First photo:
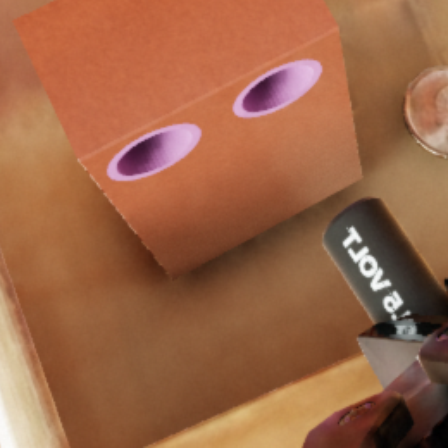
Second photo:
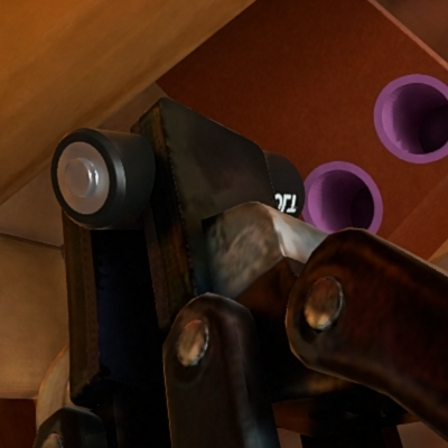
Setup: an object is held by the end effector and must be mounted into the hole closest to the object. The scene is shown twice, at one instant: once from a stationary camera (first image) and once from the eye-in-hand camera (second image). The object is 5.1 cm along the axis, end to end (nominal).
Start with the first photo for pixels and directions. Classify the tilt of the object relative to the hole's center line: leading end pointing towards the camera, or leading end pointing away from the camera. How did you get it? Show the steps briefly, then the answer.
Leading end at [349, 216]
10 mm back along its center line: [383, 265]
If it were straight, that would be at [377, 269]
The difference has a component of 0.4 px towards the camera
At about 1.25 px/mm, that's 0.4 / 1.25 = 0.3 mm
Its back end leans asin(0.3 / 10) = 2° that way, so its leading end points away from the camera
Answer: Away
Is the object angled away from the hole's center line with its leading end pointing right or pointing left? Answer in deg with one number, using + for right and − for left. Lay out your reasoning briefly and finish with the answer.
Leading end at [349, 216]
10 mm back along its center line: [383, 265]
If it were straight, that would be at [377, 269]
The difference has a component of 6.9 px right
At about 6.15 px/mm, that's 6.9 / 6.15 = 1.1 mm
Its back end leans asin(1.1 / 10) = 6° that way, so its leading end points left
Answer: -6
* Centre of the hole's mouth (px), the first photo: [278, 89]
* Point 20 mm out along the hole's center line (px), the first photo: [331, 187]
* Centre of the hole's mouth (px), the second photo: [340, 204]
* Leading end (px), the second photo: [275, 189]
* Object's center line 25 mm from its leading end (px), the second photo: [188, 185]
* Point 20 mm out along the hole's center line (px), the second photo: [293, 192]
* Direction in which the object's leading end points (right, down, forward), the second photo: [0.57, 0.05, 0.82]
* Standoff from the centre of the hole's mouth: 25.8 mm
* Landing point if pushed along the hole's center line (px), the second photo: [339, 205]
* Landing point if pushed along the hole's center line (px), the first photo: [279, 88]
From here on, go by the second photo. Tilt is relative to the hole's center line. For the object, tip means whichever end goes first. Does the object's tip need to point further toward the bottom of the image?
Yes
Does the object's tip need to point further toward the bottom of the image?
Yes
